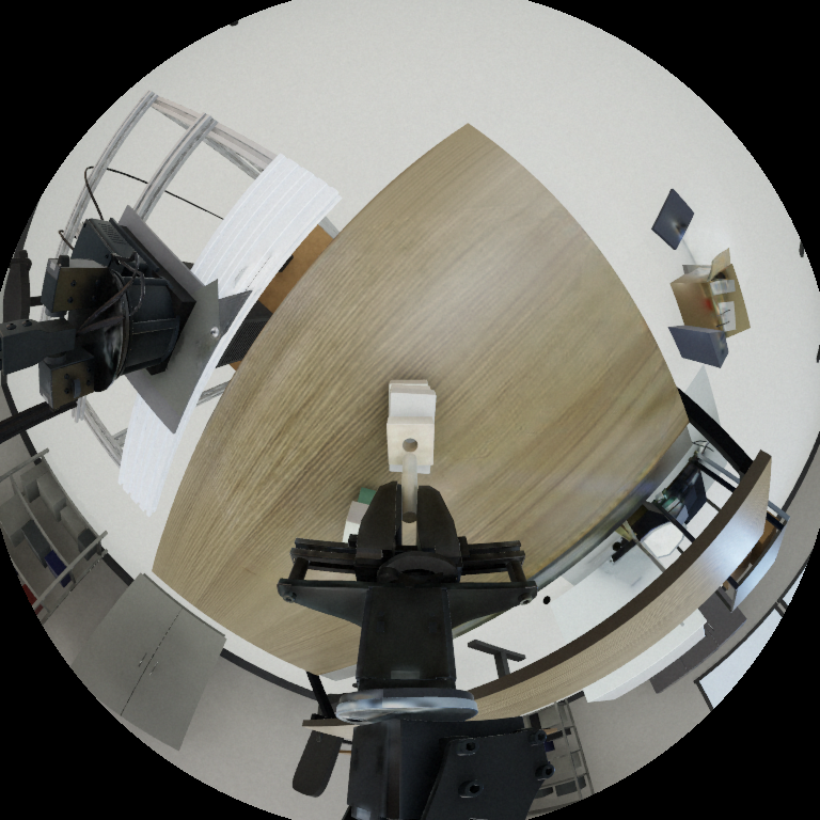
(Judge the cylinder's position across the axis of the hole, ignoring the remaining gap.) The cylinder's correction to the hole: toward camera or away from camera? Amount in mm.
Toward camera, 4.9 mm.
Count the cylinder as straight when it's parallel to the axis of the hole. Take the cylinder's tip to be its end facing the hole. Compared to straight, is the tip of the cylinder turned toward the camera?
Yes
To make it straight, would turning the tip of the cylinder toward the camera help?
No
